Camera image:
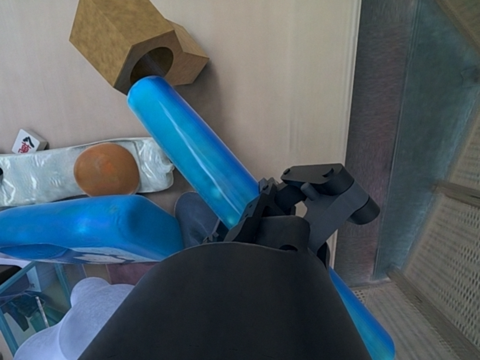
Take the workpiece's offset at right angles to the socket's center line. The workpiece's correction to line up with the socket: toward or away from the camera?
Toward
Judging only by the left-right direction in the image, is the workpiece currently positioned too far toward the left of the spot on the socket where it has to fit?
Yes
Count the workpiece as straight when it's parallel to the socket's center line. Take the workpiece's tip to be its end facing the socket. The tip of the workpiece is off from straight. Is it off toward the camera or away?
away
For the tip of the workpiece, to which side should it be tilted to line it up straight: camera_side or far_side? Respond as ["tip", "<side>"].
["tip", "camera_side"]
